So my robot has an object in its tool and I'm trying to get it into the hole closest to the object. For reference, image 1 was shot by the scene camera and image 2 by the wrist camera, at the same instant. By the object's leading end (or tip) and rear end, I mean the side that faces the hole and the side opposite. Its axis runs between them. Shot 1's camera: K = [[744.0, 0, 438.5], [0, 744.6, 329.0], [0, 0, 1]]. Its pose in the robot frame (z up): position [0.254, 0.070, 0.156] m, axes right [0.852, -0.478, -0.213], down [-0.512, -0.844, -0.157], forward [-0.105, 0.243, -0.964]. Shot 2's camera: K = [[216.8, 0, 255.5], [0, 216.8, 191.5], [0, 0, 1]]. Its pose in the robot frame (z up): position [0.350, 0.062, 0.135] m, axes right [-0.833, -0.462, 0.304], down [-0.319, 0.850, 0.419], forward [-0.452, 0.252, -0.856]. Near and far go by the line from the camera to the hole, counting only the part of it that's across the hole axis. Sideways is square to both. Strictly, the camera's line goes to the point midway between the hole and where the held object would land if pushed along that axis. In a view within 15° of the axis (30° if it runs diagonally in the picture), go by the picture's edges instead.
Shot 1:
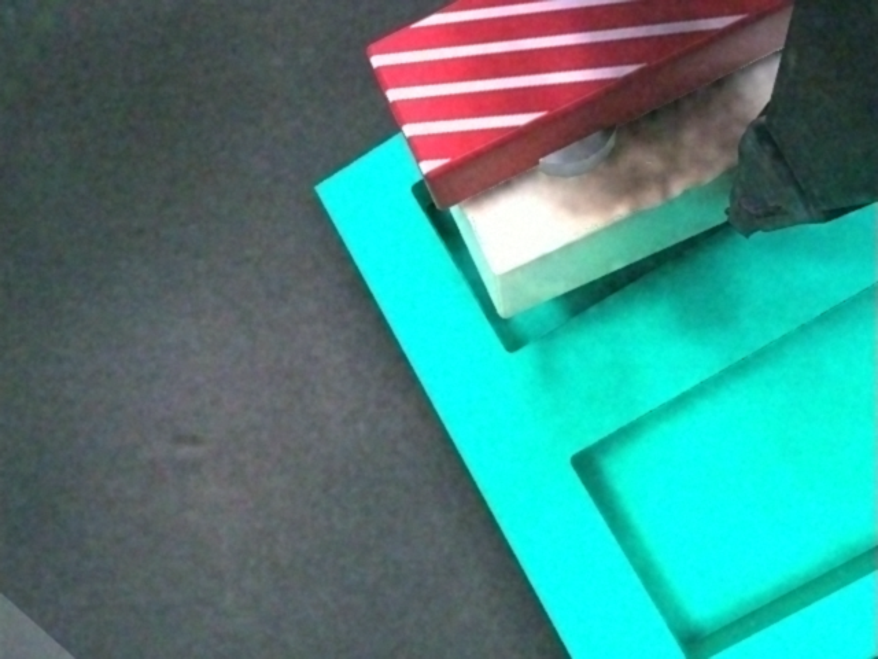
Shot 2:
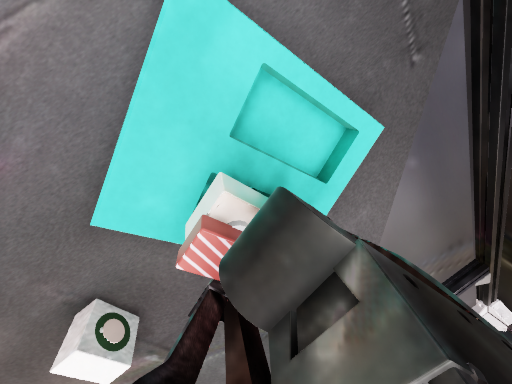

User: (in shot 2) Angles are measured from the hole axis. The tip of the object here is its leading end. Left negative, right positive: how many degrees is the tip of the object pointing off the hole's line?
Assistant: 7°
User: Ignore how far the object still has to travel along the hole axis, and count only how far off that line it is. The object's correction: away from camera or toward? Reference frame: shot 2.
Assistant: Away from the camera.
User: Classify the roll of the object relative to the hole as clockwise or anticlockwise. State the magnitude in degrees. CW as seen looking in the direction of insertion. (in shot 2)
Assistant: clockwise, 6°
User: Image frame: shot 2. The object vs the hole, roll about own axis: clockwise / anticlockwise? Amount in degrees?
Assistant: clockwise, 6°
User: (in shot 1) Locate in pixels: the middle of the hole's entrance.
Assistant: [629, 163]
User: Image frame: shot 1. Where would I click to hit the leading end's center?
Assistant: [658, 142]
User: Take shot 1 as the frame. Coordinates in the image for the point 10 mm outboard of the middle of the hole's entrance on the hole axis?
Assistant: [631, 141]
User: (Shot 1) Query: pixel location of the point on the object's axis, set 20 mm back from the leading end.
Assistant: [670, 67]
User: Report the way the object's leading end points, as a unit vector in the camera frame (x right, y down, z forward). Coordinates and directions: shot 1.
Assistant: [0.20, 0.28, 0.94]
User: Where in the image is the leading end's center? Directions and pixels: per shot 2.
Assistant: [257, 223]
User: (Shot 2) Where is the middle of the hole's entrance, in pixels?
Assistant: [252, 218]
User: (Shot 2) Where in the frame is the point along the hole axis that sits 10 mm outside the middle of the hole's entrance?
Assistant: [257, 227]
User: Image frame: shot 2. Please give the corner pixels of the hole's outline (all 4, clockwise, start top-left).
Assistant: [211, 171], [310, 210], [282, 253], [184, 229]
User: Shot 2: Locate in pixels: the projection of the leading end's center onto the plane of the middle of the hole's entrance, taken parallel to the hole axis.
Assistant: [251, 213]
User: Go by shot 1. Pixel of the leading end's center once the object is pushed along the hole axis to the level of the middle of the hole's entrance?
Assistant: [654, 168]
